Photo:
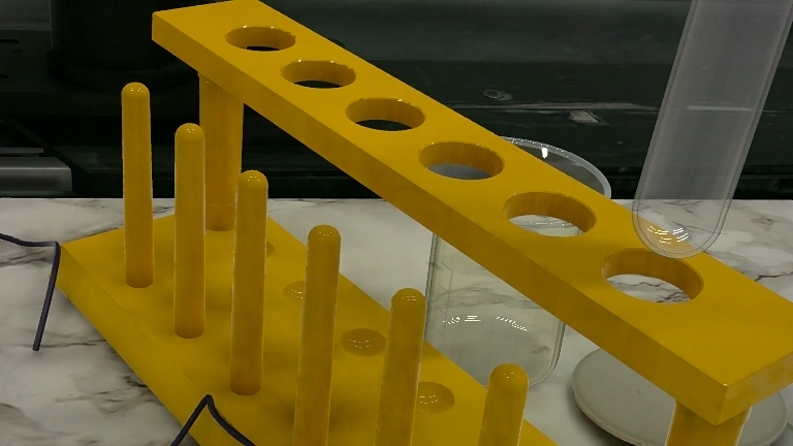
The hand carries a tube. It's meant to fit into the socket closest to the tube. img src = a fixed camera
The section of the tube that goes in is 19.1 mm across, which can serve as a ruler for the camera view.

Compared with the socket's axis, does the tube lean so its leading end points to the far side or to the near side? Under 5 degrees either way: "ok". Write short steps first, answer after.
If it were straight, the tube would be seen about 62° from end-on
It's seen about 64° from end-on
Its top leans 64 - 62 = 2° to the far side, so its leading end points to the near side
So: ok

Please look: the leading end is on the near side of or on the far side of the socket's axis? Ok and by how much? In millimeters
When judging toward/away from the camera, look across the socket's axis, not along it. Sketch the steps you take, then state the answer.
Leading end at (665, 252), socket at (651, 274)
Gap along the axis ≈ 4.7 mm
Pushed straight in, it lands at (661, 270)
Its miss has a component of 6.6 px to the far side
Scale that way ≈ 2.22 px/mm
Offset = 6.6 / 2.22 = 3.0 mm
So: 3.0 mm to the far side

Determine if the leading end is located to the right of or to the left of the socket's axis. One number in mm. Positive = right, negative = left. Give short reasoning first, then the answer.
Leading end at (665, 252), socket at (651, 274)
Gap along the axis ≈ 4.7 mm
Pushed straight in, it lands at (661, 270)
Its miss has a component of 8.4 px right
Scale that way ≈ 4.65 px/mm
Offset = 8.4 / 4.65 = 1.8 mm
So: 1.8

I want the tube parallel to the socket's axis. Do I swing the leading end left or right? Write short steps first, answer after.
Leading end at (665, 252)
50 mm back along its center line: (733, 37)
If it were straight, that would be at (717, 36)
The difference has a component of 15.7 px right
At about 5.19 px/mm, that's 15.7 / 5.19 = 3.0 mm
Its top leans asin(3.0 / 50) = 3° that way, so its leading end points left
So: Right

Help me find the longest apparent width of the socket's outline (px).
103

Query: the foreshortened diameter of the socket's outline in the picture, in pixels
49

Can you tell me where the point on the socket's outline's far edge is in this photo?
(657, 251)

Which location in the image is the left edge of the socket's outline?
(601, 262)

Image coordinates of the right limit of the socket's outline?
(702, 286)

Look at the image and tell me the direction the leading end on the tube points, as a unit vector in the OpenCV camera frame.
[-0.16, 0.87, 0.47]
